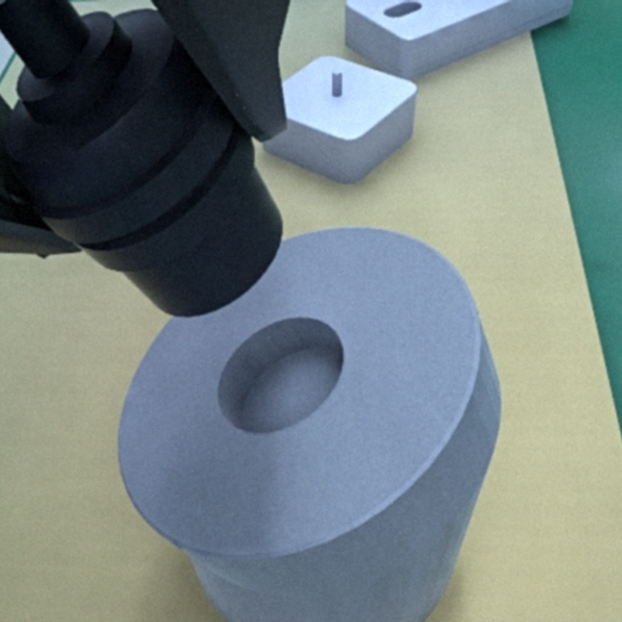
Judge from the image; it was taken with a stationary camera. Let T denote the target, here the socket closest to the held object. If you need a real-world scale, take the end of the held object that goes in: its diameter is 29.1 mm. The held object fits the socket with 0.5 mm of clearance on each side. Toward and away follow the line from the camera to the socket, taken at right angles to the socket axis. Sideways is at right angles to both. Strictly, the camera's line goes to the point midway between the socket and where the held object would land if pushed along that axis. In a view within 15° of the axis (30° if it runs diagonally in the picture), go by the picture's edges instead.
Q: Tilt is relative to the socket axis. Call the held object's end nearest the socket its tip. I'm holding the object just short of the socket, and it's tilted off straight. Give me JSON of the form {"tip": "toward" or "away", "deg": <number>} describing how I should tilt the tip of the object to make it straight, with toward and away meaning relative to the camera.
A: {"tip": "toward", "deg": 3}
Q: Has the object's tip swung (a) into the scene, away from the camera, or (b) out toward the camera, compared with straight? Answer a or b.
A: a
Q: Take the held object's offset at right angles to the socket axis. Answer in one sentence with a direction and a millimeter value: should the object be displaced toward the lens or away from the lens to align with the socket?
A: It should be displaced 2.7 mm toward the lens.
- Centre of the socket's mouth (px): [278, 372]
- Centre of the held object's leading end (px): [212, 252]
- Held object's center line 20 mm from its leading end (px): [149, 169]
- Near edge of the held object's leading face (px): [244, 294]
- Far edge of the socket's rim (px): [251, 335]
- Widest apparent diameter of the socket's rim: 140 px
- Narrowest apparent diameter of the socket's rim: 98 px
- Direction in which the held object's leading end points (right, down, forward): [0.43, 0.43, 0.79]
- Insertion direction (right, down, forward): [0.44, 0.49, 0.76]
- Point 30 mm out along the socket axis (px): [207, 279]
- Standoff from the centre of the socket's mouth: 31.9 mm
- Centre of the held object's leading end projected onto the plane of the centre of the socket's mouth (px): [286, 356]
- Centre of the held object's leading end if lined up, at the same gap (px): [202, 271]
